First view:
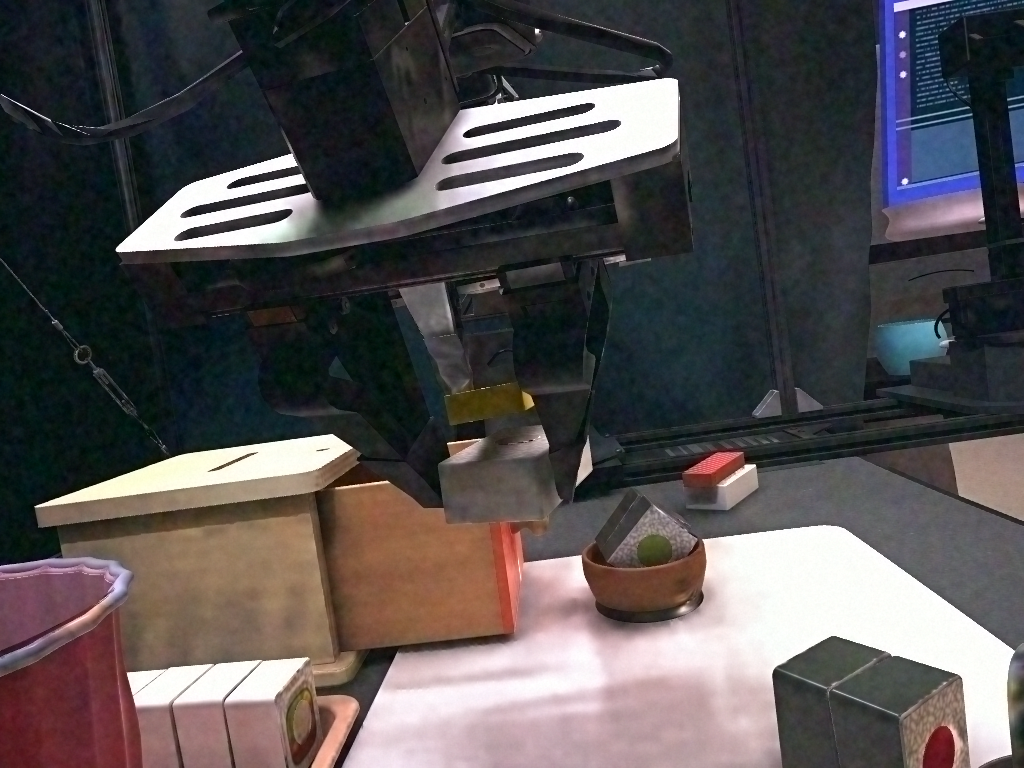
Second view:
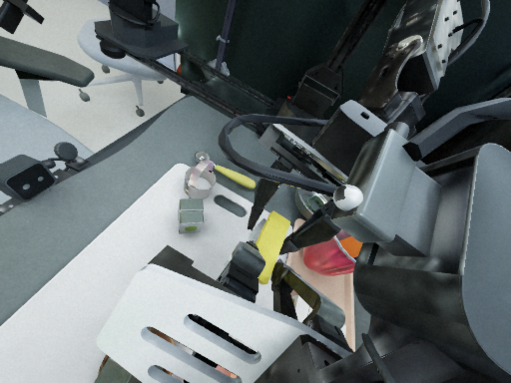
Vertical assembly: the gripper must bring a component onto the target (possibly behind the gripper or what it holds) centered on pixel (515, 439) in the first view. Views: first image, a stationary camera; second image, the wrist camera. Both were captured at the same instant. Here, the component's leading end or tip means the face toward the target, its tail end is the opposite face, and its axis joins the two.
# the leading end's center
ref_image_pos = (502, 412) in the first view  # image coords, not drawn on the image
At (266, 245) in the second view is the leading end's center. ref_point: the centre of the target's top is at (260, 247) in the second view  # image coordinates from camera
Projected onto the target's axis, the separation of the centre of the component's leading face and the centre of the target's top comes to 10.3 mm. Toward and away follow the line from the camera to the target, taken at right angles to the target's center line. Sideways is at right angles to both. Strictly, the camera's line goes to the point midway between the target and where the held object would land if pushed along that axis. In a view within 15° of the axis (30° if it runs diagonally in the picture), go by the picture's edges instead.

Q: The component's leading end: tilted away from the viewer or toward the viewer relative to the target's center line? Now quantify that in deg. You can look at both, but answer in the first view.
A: toward, 5°
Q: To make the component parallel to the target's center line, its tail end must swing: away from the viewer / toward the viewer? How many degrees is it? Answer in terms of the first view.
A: toward, 5°
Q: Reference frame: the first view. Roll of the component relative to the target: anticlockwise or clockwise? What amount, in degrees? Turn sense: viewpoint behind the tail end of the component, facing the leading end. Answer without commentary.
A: anticlockwise, 13°
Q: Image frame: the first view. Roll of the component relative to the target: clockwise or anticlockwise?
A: anticlockwise
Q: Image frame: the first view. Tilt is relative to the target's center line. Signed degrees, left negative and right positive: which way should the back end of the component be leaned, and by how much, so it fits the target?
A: +3°
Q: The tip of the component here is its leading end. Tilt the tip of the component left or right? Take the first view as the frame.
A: Left
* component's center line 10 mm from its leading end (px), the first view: (496, 386)
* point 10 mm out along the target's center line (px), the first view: (511, 412)
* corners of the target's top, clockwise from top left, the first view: (429, 464), (501, 426), (586, 418), (535, 455)
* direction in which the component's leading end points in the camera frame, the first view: [0.19, 0.98, 0.00]
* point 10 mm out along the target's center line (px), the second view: (263, 244)
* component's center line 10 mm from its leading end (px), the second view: (270, 243)
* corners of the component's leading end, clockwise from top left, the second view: (269, 213), (286, 224), (263, 285), (241, 272)
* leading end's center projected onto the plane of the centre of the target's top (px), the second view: (262, 249)
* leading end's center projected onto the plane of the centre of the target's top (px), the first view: (506, 440)
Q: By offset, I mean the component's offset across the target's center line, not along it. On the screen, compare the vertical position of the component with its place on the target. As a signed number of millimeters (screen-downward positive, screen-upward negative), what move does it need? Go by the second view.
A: -3.4 mm
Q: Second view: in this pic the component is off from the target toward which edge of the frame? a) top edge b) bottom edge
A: b
